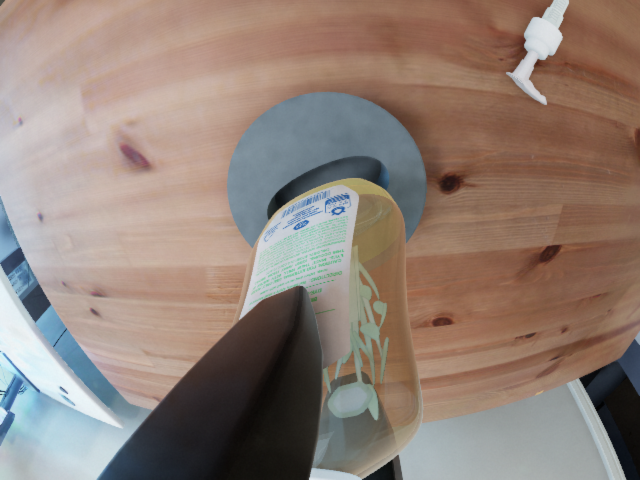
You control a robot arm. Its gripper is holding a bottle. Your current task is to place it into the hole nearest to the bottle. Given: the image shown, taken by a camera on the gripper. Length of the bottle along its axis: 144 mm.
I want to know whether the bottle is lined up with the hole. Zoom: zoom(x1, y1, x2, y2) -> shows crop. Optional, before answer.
zoom(220, 90, 520, 390)
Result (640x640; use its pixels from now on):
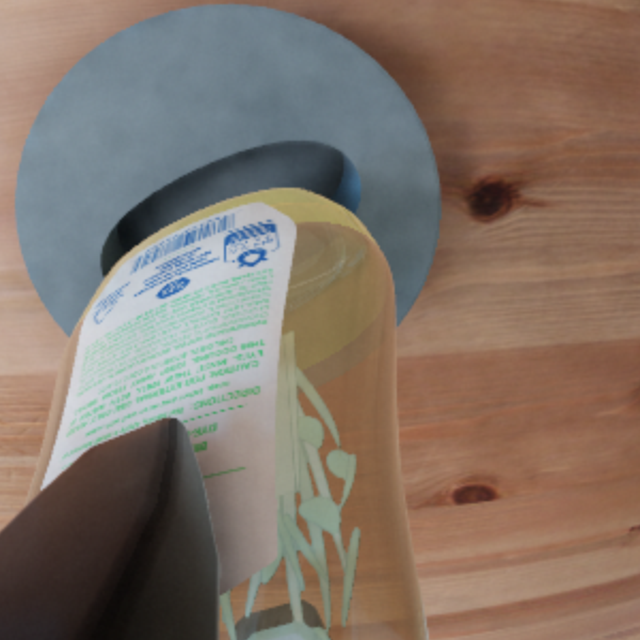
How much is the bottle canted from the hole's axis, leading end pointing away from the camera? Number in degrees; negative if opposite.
-0.7
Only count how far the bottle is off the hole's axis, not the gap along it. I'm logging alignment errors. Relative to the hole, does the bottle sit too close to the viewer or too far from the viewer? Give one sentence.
It sits too far from the viewer.
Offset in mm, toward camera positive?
-6.6 mm
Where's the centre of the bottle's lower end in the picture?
[223, 271]
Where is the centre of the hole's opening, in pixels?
[227, 229]
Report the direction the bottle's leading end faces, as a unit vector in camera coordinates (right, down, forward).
[0.04, -0.50, 0.86]
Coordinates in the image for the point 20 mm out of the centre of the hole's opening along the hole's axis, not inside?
[226, 258]
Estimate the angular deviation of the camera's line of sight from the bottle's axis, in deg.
25.5 deg
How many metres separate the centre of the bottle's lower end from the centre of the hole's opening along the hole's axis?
0.0136 m
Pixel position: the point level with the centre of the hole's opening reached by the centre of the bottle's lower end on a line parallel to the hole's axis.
[224, 251]
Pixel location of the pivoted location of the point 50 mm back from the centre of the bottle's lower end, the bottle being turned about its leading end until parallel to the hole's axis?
[219, 383]
